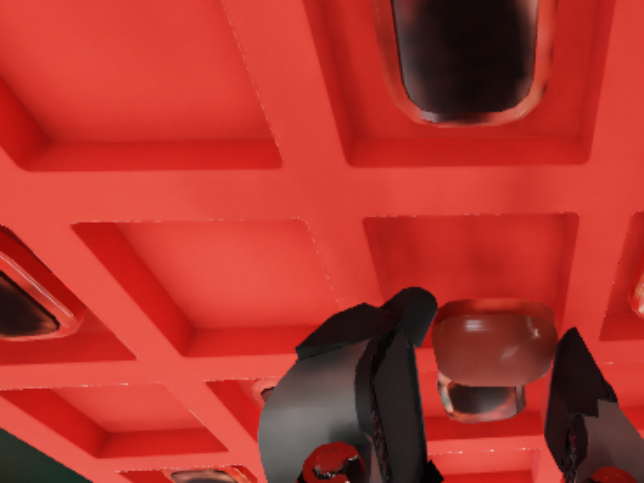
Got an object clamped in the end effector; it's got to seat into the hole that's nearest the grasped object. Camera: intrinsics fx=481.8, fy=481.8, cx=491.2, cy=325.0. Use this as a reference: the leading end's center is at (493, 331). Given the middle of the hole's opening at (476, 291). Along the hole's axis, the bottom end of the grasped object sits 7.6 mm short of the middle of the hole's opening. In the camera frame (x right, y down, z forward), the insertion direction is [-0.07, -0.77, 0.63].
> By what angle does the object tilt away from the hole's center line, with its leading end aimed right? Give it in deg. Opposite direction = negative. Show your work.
Leading end at (493, 331)
10 mm back along its center line: (494, 363)
If it were straight, that would be at (496, 360)
The difference has a component of 2.9 px left
At about 3.72 px/mm, that's 2.9 / 3.72 = 0.8 mm
Its back end leans asin(0.8 / 10) = 5° that way, so its leading end points right
Final answer: 5

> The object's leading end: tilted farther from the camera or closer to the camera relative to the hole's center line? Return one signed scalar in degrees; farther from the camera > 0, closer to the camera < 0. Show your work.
If it were straight, the object would be seen about 52° from end-on
It's seen about 60° from end-on
Its back end leans 60 - 52 = 8° farther from the camera, so its leading end points closer to the camera
Final answer: -8

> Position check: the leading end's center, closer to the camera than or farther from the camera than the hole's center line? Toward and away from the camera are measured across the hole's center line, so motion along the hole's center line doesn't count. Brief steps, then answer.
Leading end at (493, 331), hole at (476, 291)
Gap along the axis ≈ 7.6 mm
Pushed straight in, it lands at (492, 311)
Its miss has a component of 21.6 px farther from the camera
Scale that way ≈ 2.37 px/mm
Offset = 21.6 / 2.37 = 9.1 mm
Final answer: Farther
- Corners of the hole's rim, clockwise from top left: (361, 217), (584, 208), (559, 343), (395, 352)
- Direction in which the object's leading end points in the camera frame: [0.00, -0.86, 0.51]
